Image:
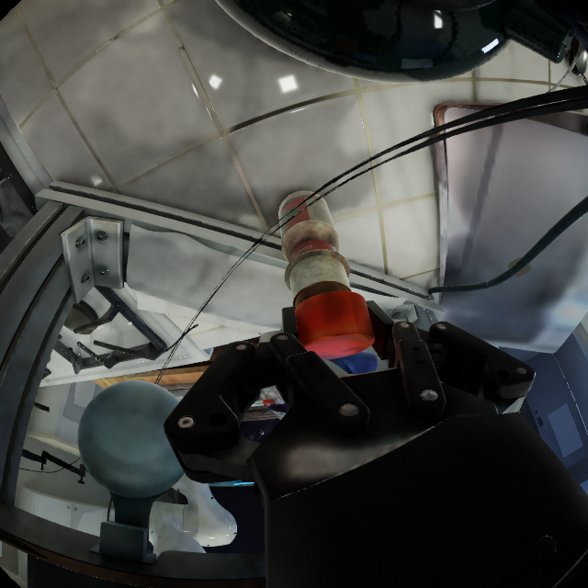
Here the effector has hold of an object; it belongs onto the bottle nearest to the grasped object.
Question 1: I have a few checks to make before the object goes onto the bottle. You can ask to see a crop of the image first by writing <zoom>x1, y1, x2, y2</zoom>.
<zoom>260, 240, 400, 380</zoom>
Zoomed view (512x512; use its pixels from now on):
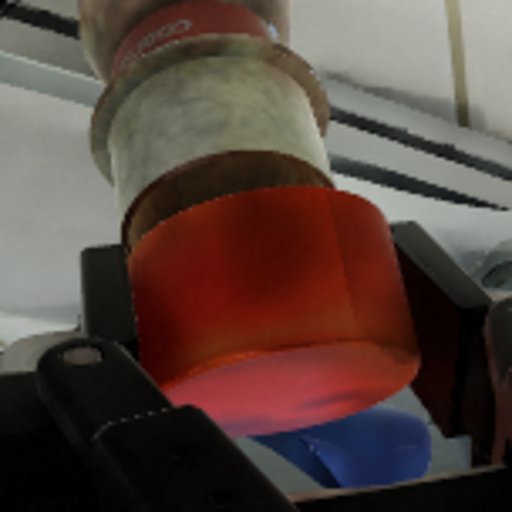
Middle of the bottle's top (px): (231, 229)
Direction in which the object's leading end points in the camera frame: [-0.11, -0.86, 0.50]
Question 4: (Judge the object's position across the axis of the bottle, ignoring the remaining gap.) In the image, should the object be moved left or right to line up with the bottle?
Left
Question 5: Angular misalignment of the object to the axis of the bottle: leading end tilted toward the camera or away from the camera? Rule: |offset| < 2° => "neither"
Toward
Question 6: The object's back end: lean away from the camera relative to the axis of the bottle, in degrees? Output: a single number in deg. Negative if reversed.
13
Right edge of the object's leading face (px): (387, 227)
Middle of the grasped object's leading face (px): (258, 252)
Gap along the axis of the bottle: 8.7 mm
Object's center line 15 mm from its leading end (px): (273, 338)
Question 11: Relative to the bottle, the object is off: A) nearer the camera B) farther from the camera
A
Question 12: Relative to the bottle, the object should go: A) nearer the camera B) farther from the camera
B
